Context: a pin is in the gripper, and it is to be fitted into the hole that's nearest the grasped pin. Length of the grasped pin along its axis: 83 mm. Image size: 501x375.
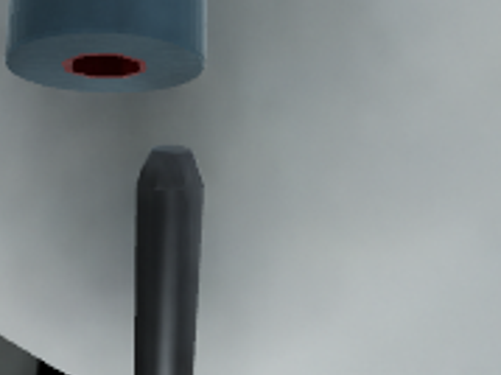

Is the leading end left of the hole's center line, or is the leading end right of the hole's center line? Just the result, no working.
right

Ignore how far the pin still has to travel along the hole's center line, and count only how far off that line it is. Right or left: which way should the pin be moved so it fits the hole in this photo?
left

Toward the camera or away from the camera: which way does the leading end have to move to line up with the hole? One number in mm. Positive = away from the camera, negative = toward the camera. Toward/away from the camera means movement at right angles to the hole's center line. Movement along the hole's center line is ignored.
4.0

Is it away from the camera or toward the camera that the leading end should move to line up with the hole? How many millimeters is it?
away, 4.0 mm

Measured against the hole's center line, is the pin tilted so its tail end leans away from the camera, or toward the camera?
away

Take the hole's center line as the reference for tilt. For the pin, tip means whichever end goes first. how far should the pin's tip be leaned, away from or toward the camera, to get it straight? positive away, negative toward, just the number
+24.1°

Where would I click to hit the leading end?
(171, 148)

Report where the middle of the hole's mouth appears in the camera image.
(104, 66)

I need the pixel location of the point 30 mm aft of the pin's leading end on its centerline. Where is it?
(164, 366)

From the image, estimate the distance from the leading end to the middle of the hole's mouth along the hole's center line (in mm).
11.4 mm

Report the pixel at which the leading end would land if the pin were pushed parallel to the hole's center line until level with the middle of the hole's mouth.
(173, 58)
